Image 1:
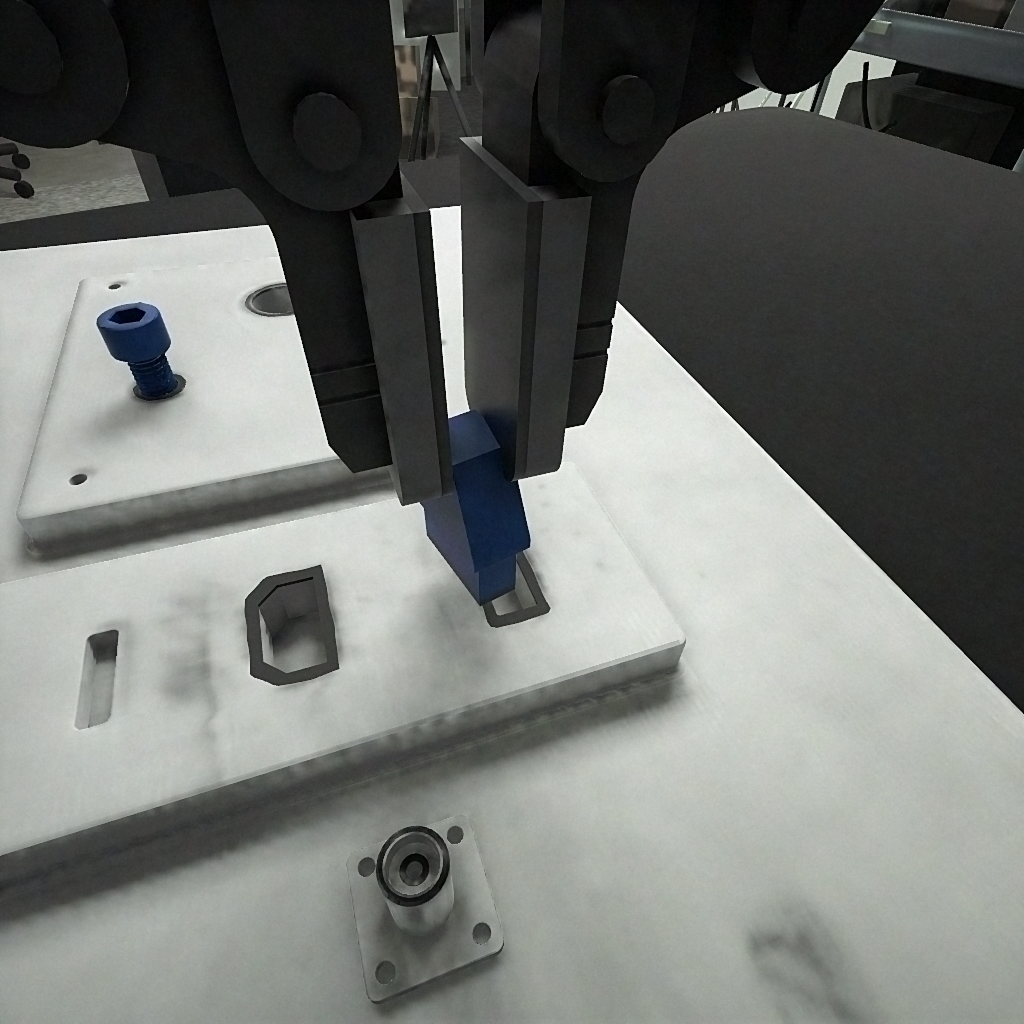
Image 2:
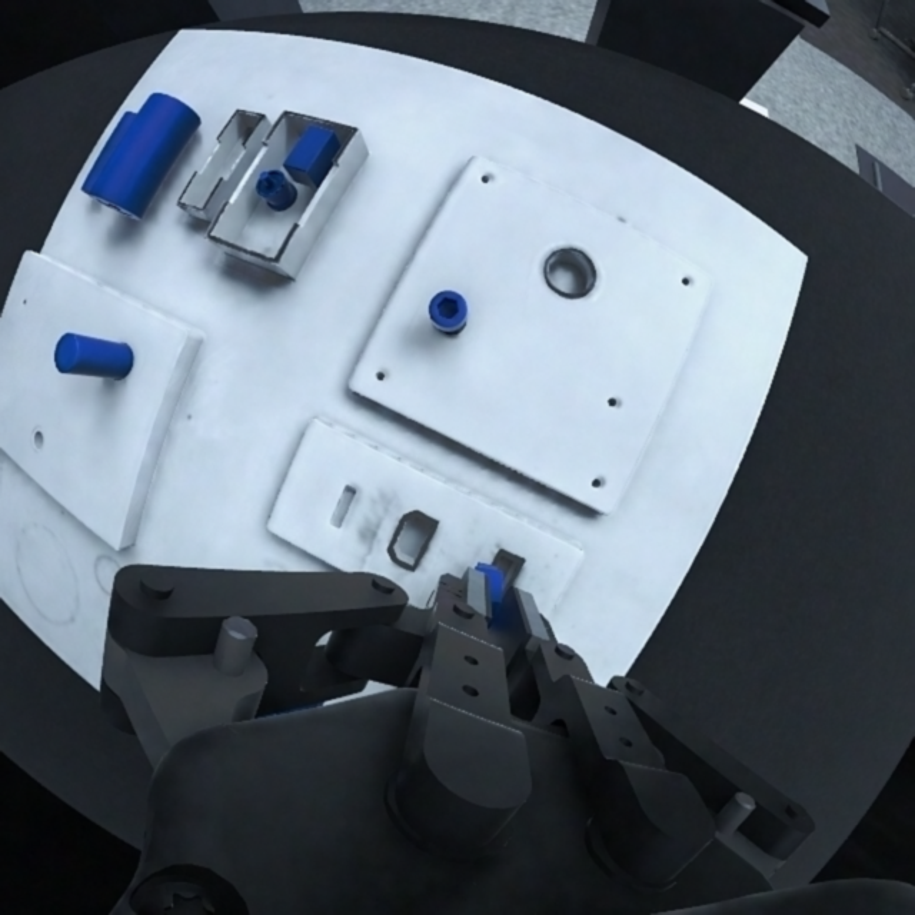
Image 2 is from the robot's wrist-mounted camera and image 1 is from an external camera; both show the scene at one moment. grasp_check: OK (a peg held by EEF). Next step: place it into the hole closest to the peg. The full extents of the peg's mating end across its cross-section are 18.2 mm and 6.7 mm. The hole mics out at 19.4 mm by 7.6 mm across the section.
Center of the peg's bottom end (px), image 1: [469, 560]
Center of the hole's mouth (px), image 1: [500, 569]
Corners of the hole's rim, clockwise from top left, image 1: [464, 536], [502, 527], [539, 605], [497, 616]
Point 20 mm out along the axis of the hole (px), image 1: [501, 488]
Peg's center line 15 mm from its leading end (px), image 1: [466, 494]
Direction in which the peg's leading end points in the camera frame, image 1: [-0.02, 0.72, 0.69]
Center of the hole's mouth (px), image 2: [498, 581]
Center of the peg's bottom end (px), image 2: [481, 587]
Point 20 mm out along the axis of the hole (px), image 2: [502, 600]
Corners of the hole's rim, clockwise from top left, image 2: [501, 555], [519, 563], [495, 606], [478, 598]
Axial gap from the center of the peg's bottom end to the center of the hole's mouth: 7.7 mm
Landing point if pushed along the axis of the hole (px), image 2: [480, 580]
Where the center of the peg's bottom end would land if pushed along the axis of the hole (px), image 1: [470, 589]
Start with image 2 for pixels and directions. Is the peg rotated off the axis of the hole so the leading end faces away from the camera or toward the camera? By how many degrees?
Away, 1.1 degrees
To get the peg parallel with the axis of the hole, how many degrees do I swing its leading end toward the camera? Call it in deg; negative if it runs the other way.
1.1
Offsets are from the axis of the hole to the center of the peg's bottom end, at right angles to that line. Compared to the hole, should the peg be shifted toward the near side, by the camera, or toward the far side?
Toward the far side, 1.4 mm.
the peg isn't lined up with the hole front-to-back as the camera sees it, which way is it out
forward, toward the camera
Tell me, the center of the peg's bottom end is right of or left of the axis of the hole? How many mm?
Left, 6.8 mm
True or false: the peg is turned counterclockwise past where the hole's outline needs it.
True
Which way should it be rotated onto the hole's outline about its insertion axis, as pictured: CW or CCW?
CW
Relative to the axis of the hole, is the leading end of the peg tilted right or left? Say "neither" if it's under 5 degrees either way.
neither
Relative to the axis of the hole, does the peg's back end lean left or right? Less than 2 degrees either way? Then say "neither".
neither
